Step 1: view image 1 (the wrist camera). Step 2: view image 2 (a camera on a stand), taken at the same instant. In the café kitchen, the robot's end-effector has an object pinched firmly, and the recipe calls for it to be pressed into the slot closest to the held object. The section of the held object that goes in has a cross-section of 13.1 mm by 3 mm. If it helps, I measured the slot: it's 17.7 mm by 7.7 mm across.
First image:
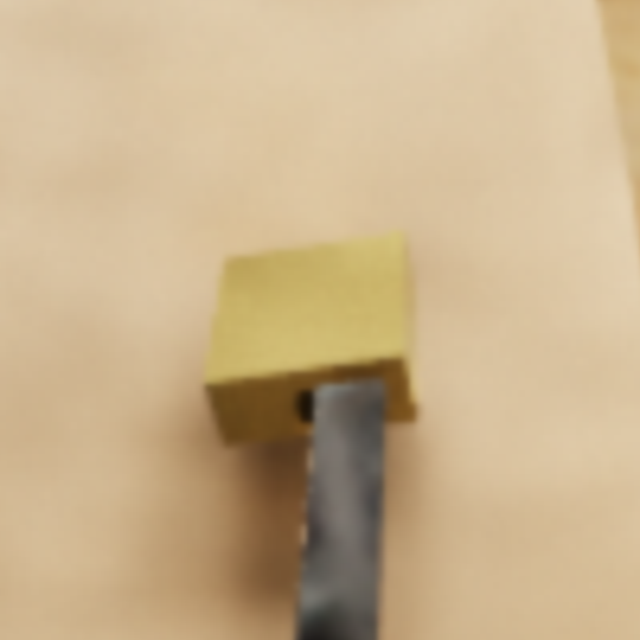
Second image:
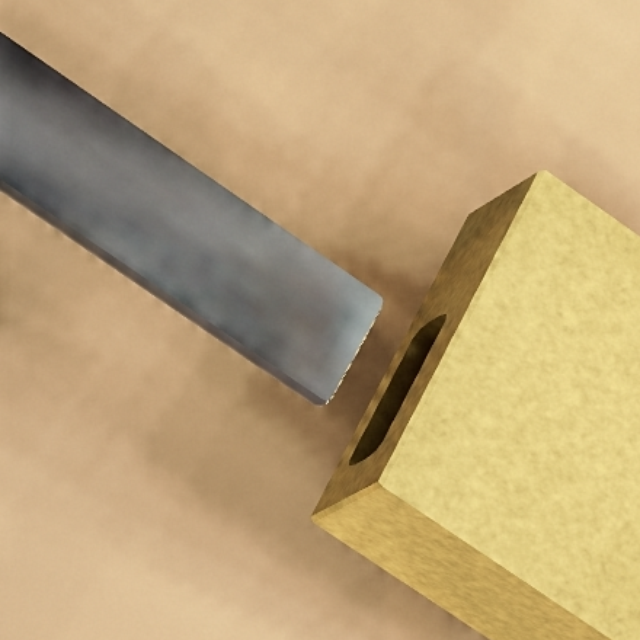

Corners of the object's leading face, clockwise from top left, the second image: [377, 304], [390, 297], [330, 406], [318, 413]
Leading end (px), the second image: [354, 355]
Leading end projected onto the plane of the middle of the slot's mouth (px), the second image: [420, 400]
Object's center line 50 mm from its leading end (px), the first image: [341, 573]
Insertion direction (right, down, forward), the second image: [0.78, 0.55, 0.30]
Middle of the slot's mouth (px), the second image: [397, 389]
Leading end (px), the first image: [351, 387]
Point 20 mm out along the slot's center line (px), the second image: [233, 278]
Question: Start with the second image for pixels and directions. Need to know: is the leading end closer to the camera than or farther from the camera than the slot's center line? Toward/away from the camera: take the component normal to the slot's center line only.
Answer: Closer
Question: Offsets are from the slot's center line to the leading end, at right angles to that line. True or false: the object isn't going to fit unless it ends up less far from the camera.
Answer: False
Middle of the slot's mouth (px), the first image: [340, 402]
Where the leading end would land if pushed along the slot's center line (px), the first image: [352, 361]
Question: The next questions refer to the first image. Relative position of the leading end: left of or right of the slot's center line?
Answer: Right
